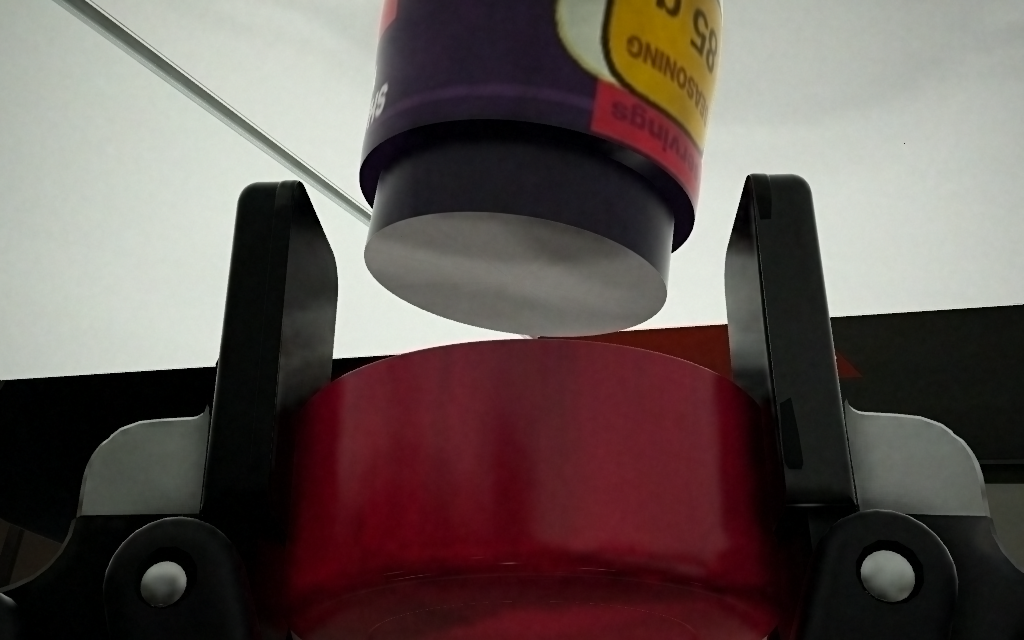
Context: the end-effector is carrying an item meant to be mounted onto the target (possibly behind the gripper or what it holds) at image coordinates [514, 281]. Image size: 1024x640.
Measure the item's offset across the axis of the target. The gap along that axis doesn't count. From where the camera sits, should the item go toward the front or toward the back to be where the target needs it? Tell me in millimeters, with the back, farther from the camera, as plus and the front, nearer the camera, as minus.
+25 mm

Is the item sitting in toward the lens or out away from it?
in

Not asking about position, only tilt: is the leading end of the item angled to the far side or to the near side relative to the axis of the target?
far side

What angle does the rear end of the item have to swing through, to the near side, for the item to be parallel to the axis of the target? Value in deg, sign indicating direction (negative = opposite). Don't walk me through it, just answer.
-8

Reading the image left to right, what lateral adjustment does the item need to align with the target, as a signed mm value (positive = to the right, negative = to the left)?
-5 mm

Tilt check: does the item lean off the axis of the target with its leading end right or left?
left

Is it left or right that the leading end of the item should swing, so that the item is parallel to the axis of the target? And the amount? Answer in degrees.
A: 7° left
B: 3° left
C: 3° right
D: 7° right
D

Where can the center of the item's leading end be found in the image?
[530, 442]

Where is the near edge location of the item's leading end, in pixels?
[545, 336]

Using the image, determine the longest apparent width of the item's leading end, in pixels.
471

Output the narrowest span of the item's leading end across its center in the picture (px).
179

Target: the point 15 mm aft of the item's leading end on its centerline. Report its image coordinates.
[531, 579]

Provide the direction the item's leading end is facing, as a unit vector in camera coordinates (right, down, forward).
[0.00, -0.88, 0.47]

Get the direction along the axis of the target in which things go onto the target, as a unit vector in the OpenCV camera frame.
[0.14, -0.93, 0.35]

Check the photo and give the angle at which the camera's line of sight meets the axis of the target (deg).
68

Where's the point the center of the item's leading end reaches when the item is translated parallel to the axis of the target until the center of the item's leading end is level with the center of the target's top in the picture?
[562, 205]
